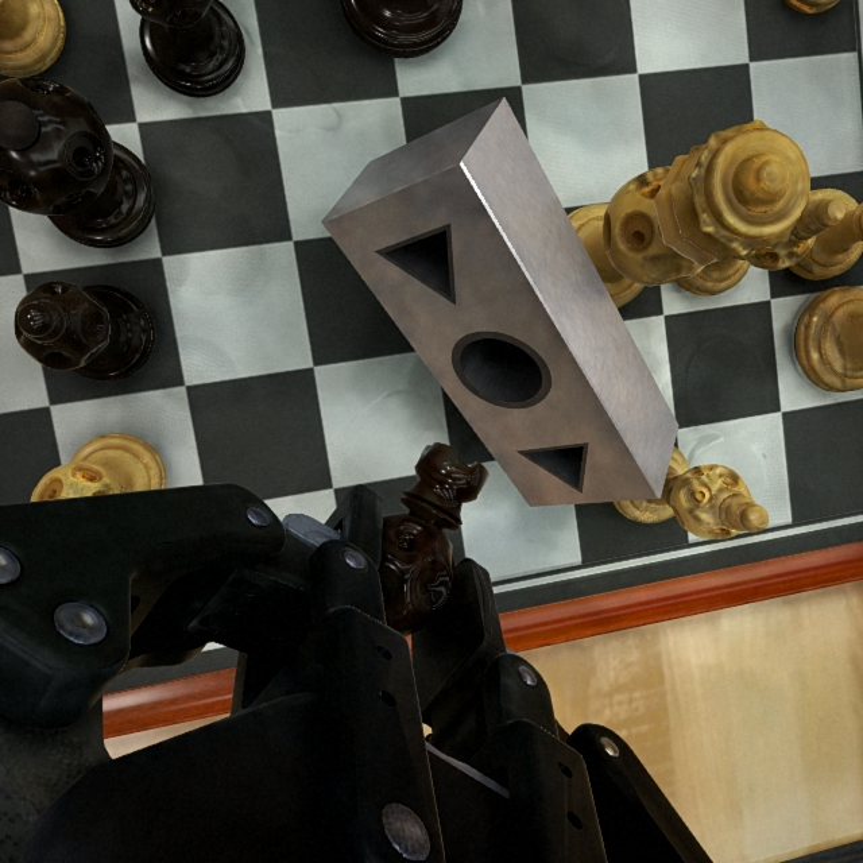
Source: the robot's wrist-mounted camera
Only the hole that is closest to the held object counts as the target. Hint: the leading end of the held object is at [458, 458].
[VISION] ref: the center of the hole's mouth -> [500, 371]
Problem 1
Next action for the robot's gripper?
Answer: Tilt the held object's rear end 19 degrees towards the camera, pivoting on its leading end. Then guide it straight in.
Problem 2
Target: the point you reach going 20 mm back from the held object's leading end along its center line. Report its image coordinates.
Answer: [419, 534]
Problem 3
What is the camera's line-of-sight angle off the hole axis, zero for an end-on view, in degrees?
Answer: 48
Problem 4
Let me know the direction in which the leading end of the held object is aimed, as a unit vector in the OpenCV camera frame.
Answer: [0.45, -0.85, 0.28]
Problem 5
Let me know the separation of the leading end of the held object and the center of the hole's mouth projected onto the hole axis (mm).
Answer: 29
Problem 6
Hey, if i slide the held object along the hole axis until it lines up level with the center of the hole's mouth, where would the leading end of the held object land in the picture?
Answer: [499, 372]
